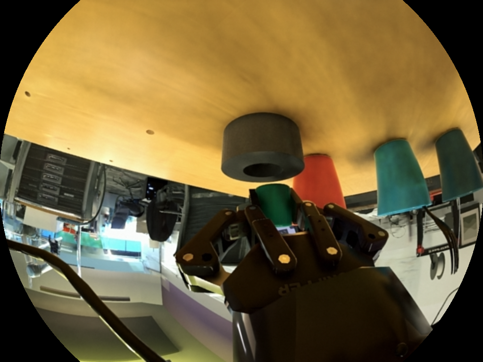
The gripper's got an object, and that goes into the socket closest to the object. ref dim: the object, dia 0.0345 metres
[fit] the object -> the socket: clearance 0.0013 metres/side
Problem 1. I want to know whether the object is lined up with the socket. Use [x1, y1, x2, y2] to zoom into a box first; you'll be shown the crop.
[230, 150, 330, 250]
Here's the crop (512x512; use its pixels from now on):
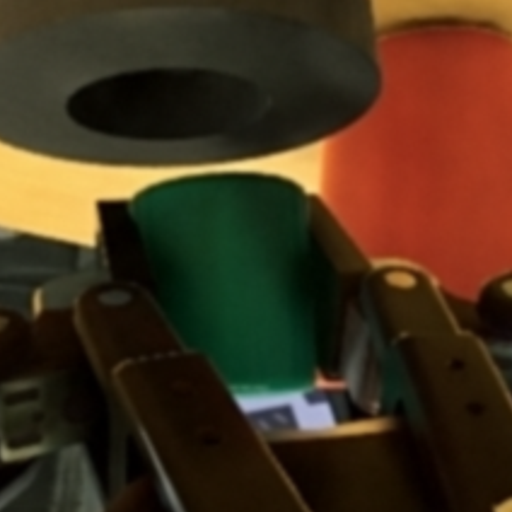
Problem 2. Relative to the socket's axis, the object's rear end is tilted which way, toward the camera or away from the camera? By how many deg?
1° toward
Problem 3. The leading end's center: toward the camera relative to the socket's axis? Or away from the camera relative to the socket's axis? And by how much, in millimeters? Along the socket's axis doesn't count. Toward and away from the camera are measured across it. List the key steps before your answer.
Leading end at [217, 195], socket at [168, 108]
Gap along the axis ≈ 13.0 mm
Pushed straight in, it lands at [214, 131]
Its miss has a component of 24.4 px away from the camera
Scale that way ≈ 1.78 px/mm
Offset = 24.4 / 1.78 = 13.7 mm
Answer: 13.7 mm away
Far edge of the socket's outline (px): [171, 140]
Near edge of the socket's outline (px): [163, 67]
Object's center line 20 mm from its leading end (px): [222, 299]
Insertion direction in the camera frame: [0.01, -0.96, 0.29]
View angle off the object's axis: 74°
